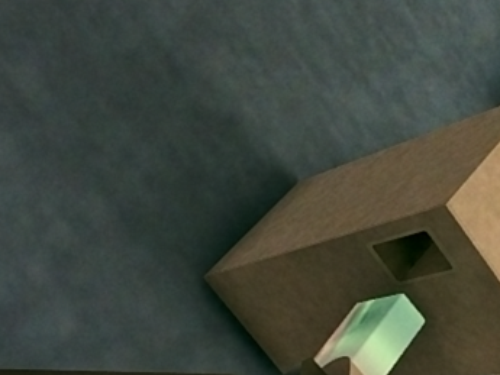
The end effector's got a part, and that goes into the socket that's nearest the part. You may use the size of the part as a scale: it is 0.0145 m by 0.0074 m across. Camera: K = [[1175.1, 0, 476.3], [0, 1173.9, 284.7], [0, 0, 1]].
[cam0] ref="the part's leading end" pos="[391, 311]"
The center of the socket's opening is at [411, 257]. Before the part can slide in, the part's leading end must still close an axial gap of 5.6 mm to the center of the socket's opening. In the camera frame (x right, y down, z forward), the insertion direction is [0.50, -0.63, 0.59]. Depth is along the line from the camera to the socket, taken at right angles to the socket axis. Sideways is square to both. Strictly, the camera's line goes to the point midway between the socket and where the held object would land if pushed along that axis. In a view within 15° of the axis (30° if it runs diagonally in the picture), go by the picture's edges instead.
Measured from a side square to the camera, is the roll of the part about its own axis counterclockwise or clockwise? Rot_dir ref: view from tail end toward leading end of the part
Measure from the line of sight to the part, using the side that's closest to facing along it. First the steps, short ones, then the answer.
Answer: Across its leading end, its midline runs from [379, 297] to [402, 325]
Square to the camera, that would run from [375, 299] to [406, 322]
So it's rolled about 25° clockwise
=> Clockwise

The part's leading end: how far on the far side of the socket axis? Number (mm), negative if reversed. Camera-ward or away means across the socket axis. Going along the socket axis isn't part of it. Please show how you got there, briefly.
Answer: Leading end at [391, 311], socket at [411, 257]
Gap along the axis ≈ 5.6 mm
Pushed straight in, it lands at [407, 292]
Its miss has a component of 30.0 px farther from the camera
Scale that way ≈ 3.0 px/mm
Offset = 30.0 / 3.0 = 10.0 mm
=> 10.0

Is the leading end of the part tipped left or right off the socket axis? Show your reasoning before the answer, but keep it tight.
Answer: Leading end at [391, 311]
10 mm back along its center line: [363, 348]
If it were straight, that would be at [362, 346]
The difference has a component of 2.3 px right
At about 5.4 px/mm, that's 2.3 / 5.4 = 0.4 mm
Its tail end leans asin(0.4 / 10) = 2° that way, so its leading end points left
=> Left
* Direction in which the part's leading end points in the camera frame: [0.48, -0.67, 0.56]
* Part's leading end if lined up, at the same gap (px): [395, 276]
